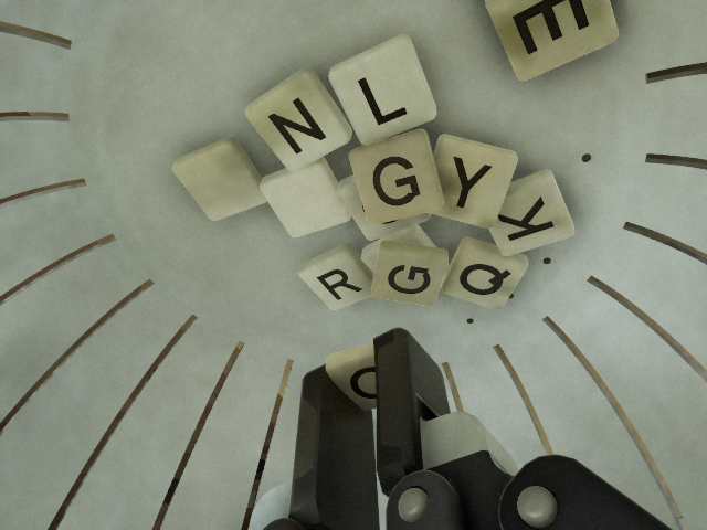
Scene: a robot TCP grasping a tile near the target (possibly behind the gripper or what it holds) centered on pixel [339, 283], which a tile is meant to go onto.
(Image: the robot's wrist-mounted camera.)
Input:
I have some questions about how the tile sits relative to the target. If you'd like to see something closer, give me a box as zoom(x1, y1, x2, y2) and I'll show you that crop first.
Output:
zoom(260, 190, 540, 470)
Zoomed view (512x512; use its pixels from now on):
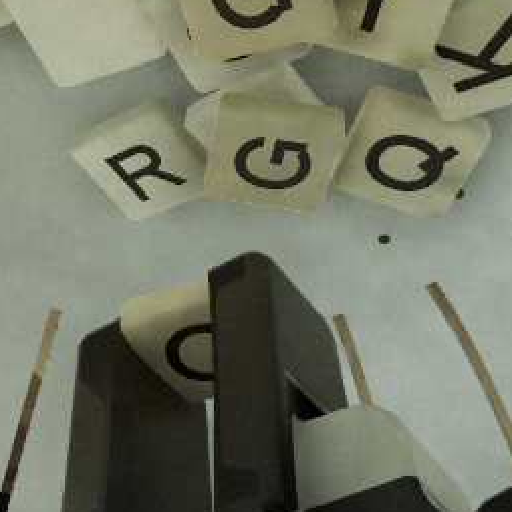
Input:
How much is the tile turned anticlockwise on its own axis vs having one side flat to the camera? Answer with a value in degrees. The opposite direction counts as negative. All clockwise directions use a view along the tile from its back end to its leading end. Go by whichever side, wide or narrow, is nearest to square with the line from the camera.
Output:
19
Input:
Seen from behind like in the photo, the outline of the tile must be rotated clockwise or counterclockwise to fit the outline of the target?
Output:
counterclockwise
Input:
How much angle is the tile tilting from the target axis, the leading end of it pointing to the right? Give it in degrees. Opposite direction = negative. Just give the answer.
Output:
-5
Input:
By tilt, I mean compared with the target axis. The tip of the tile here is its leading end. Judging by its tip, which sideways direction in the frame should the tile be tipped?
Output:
Right
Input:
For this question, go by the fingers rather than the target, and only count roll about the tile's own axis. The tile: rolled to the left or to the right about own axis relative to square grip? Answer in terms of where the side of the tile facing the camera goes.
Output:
Right
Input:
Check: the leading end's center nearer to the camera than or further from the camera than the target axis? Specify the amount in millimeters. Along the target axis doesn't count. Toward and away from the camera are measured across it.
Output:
Further, 0.4 mm
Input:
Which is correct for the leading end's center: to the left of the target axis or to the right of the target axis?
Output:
Right
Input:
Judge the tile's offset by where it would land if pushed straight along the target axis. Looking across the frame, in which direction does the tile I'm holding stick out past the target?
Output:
To the right.
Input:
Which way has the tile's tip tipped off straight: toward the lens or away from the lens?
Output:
Away from the lens, by 7°.
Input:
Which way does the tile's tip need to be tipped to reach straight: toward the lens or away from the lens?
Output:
Toward the lens, by 7°.
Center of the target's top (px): [145, 171]
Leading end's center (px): [207, 327]
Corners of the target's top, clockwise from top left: [65, 153], [160, 109], [225, 188], [132, 225]
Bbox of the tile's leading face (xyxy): [117, 262, 292, 385]
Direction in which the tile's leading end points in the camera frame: [0.00, -0.57, 0.82]
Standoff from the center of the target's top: 28.8 mm
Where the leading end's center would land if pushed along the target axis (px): [221, 183]
